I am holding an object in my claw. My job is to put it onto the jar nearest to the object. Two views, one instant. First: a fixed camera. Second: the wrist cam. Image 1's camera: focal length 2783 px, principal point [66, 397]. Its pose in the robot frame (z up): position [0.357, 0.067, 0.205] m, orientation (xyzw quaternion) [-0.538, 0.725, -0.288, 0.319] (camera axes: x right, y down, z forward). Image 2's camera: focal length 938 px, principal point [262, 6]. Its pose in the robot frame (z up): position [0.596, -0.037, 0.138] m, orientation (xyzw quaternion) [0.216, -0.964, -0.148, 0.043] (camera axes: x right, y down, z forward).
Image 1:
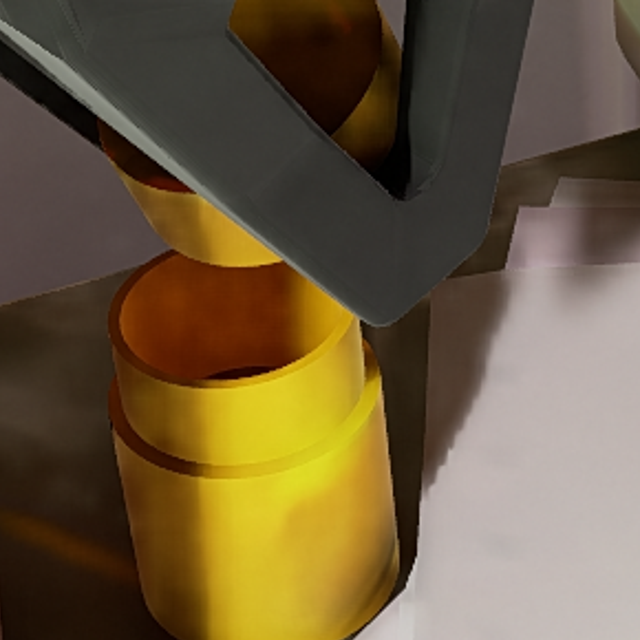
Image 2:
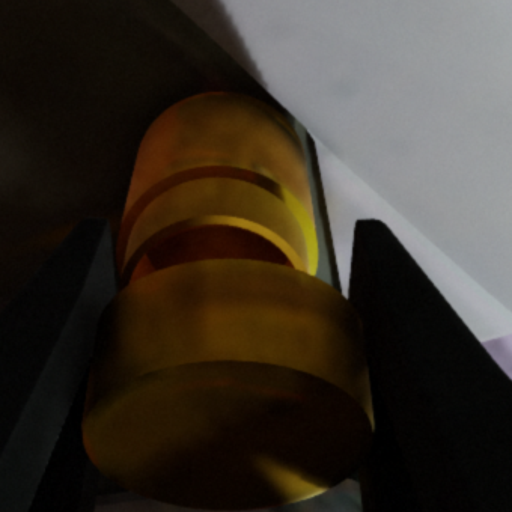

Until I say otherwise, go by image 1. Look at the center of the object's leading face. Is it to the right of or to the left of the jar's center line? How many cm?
Right, 0.66 cm

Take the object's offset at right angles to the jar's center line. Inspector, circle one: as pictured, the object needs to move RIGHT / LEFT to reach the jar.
Left

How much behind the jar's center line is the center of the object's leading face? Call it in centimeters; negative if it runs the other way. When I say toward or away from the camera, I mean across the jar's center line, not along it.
0.22

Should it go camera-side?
Yes.

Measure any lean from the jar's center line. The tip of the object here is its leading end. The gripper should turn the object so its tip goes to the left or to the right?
So the tip goes to the left.

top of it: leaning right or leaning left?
left

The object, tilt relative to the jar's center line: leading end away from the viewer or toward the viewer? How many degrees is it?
Away, 11.5°

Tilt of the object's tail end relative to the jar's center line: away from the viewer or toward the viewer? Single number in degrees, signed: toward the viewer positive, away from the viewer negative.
11.5
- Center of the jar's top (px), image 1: [231, 308]
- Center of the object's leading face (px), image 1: [278, 145]
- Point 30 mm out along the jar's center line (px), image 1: [193, 50]
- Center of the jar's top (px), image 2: [215, 301]
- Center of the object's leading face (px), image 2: [230, 343]
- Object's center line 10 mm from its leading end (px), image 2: [228, 434]
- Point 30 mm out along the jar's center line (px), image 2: [206, 492]
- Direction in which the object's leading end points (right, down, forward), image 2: [-0.01, -0.60, 0.80]
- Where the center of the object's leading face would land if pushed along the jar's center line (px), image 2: [232, 255]
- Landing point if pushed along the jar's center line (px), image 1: [296, 285]

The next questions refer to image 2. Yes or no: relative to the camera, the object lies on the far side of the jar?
No

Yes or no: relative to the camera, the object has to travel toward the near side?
No
